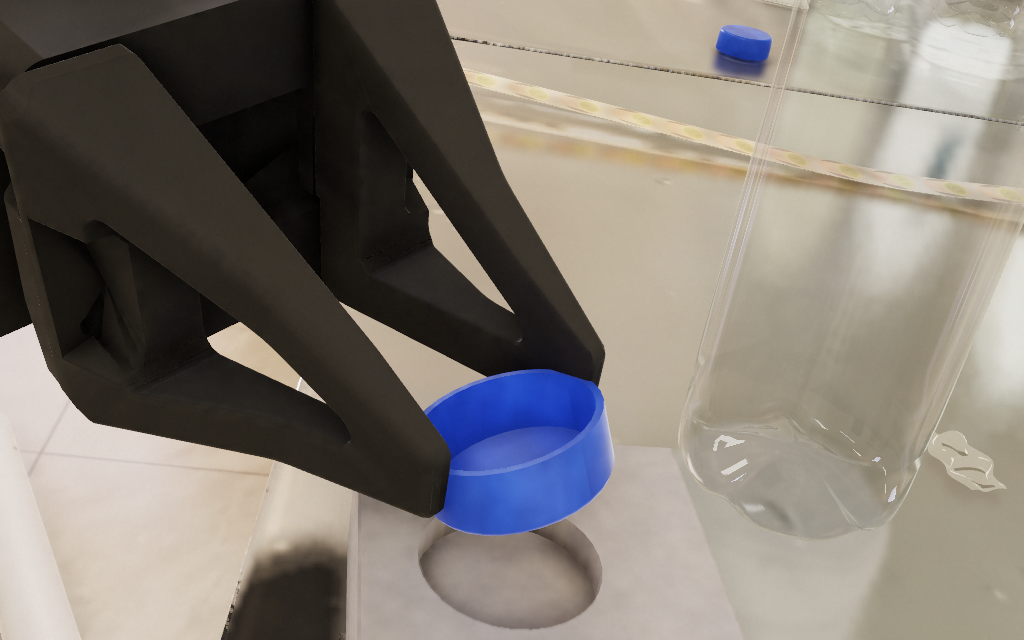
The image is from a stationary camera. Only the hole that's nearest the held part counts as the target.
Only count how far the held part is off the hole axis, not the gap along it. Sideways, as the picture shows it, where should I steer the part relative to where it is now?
Further right
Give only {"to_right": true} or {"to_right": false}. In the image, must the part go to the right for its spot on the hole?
{"to_right": true}
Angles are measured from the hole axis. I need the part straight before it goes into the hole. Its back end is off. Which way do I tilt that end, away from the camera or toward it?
Toward the camera.
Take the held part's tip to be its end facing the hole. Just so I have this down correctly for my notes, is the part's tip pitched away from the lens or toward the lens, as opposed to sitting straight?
Toward
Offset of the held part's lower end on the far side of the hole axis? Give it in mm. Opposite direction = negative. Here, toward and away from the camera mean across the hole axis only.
-12
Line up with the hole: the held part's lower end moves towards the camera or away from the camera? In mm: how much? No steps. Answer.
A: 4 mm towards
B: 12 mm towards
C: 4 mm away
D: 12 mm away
D
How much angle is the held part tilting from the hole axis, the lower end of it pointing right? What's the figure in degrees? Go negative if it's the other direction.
22
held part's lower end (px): (520, 480)
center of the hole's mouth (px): (510, 559)
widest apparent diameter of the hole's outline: 187 px
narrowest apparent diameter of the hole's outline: 127 px
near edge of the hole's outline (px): (497, 626)
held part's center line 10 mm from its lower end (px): (506, 424)
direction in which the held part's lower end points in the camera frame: [0.21, 0.89, 0.40]
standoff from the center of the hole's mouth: 26 mm
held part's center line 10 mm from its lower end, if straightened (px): (531, 427)
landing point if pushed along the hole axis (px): (495, 607)
